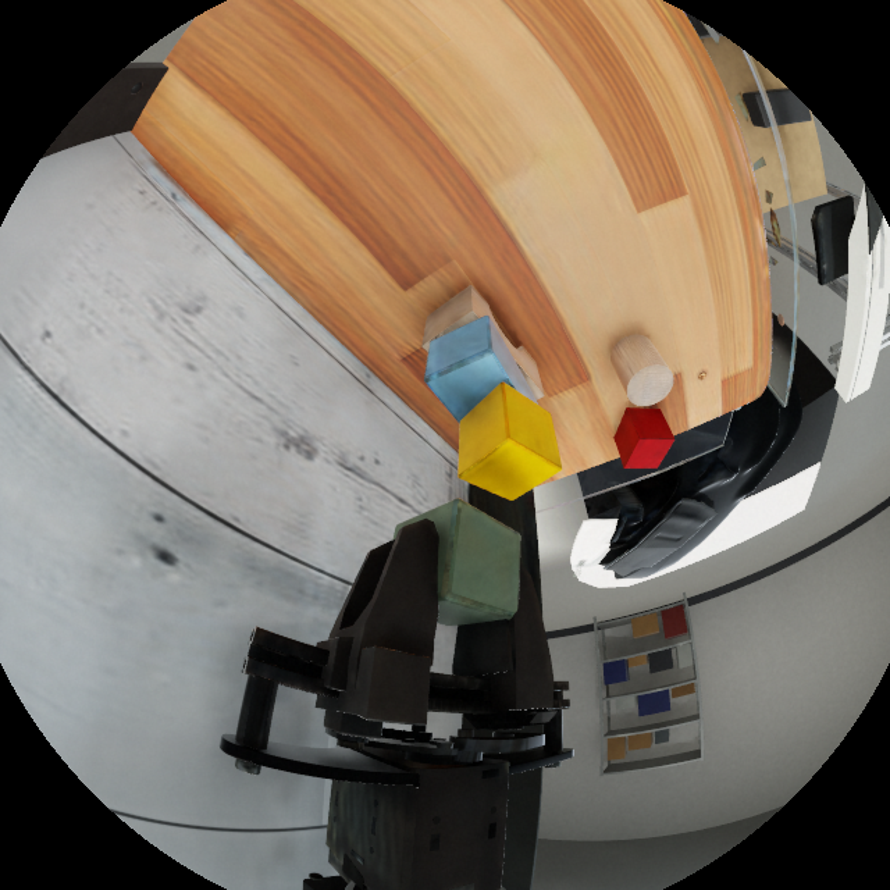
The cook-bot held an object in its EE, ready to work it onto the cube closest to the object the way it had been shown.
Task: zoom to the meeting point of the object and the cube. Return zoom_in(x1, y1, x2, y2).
zoom_in(330, 400, 620, 690)
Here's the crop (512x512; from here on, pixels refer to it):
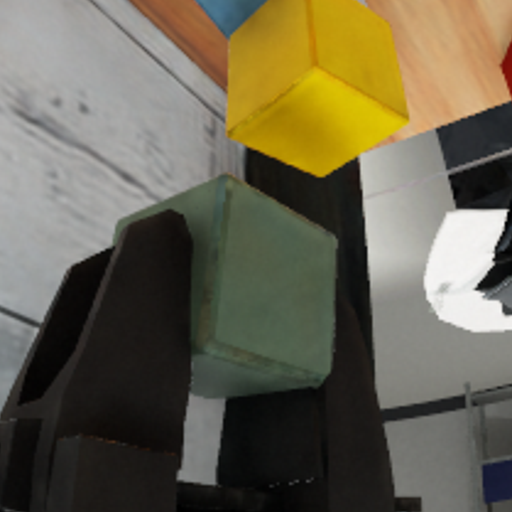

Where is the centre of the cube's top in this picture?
(318, 131)

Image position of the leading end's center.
(225, 226)

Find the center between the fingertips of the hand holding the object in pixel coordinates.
(218, 274)

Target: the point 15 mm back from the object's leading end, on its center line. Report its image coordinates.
(216, 303)

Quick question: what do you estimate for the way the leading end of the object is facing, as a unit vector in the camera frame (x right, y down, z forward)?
[0.12, -0.76, 0.64]

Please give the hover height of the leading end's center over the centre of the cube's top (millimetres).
22.3

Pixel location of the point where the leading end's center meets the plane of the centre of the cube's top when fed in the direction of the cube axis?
(228, 128)

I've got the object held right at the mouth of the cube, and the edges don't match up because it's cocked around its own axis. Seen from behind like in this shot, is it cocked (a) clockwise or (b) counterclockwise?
a

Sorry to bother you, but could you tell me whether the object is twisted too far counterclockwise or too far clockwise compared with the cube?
Clockwise

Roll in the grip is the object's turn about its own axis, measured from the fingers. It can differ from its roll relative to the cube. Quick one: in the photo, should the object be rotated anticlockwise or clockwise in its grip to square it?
It should be rotated anticlockwise in its grip.

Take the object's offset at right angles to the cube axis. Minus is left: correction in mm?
18.5 mm

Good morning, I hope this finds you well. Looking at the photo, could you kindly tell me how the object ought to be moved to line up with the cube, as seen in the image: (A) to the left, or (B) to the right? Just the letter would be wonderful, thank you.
B

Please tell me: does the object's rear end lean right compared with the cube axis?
No

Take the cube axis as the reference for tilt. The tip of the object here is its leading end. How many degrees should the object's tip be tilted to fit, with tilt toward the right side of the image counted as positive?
-4.4°

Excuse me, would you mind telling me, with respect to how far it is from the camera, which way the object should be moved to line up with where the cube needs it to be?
Farther from the camera

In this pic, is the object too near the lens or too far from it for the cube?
Too near

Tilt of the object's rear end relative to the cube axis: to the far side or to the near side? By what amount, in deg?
0.1 deg to the far side

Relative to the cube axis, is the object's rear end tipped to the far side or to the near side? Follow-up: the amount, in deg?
0.1 deg to the far side
